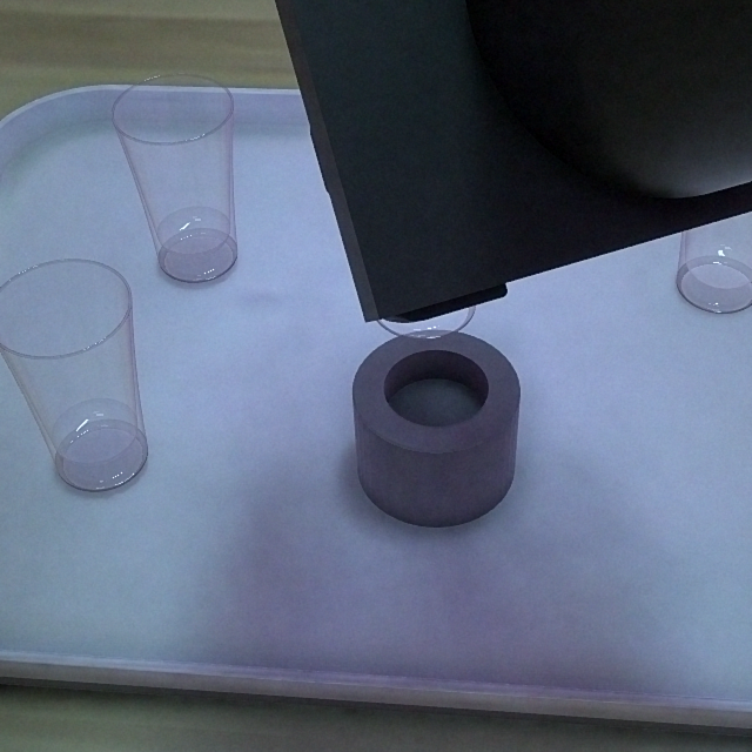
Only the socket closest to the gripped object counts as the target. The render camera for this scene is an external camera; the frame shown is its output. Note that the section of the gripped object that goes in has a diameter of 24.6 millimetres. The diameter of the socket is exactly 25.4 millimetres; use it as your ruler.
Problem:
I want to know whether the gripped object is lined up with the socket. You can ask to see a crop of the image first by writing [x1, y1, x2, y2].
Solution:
[340, 220, 570, 450]
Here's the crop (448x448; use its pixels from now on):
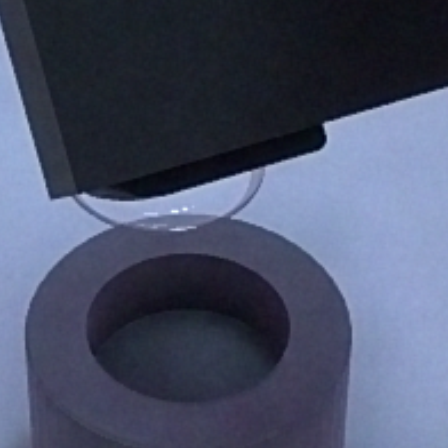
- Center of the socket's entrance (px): [187, 325]
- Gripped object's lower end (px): [162, 171]
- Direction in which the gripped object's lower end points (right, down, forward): [0.02, 0.72, 0.70]
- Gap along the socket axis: 26.9 mm
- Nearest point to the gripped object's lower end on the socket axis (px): [188, 167]
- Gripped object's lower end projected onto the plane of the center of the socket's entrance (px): [163, 329]
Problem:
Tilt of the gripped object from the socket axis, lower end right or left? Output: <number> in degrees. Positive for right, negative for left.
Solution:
-1
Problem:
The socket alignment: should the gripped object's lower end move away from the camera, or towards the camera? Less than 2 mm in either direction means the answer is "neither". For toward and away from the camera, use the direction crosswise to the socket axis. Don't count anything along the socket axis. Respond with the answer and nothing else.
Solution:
neither
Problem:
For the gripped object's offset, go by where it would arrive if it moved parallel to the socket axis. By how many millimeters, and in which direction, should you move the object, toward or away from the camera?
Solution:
0.6 mm away from the camera
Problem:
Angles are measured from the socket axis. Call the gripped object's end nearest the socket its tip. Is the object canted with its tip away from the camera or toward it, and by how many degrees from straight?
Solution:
Tip toward the camera, 2°
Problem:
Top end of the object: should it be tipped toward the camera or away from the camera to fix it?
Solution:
toward
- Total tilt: 2 degrees
